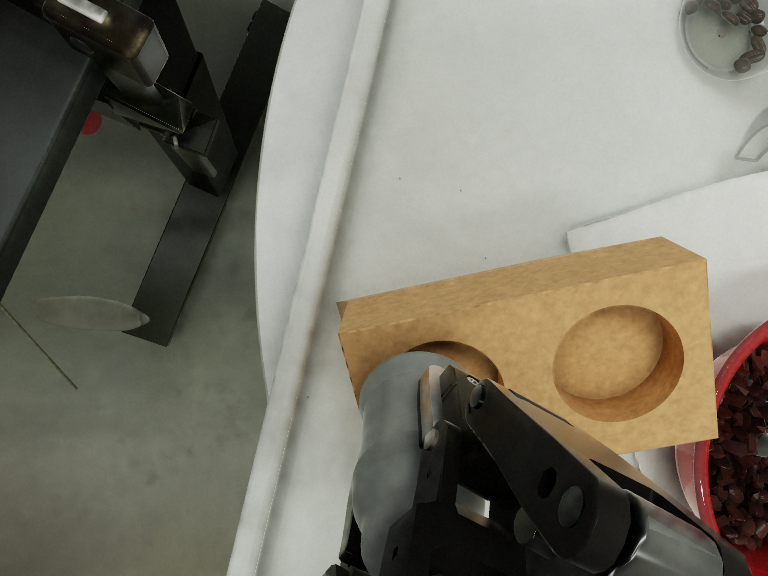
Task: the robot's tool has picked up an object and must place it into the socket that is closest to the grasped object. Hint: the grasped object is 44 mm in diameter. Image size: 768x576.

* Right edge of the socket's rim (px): (505, 394)

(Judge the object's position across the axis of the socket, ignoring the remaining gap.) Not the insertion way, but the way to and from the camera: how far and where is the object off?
2.0 mm too close to the camera

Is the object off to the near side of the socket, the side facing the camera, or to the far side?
near
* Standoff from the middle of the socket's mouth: 7.5 mm
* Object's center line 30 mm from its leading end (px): (418, 457)
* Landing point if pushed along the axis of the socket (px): (419, 394)
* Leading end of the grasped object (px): (419, 404)

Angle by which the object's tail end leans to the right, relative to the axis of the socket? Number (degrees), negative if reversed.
-2

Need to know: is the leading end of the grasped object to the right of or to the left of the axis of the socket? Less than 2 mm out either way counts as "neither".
Left

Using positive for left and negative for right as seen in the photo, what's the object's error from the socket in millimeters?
+8.6 mm
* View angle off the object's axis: 33°

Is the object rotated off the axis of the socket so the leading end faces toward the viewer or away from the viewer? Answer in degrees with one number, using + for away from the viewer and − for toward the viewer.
-3
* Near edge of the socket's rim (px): (439, 340)
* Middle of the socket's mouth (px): (442, 397)
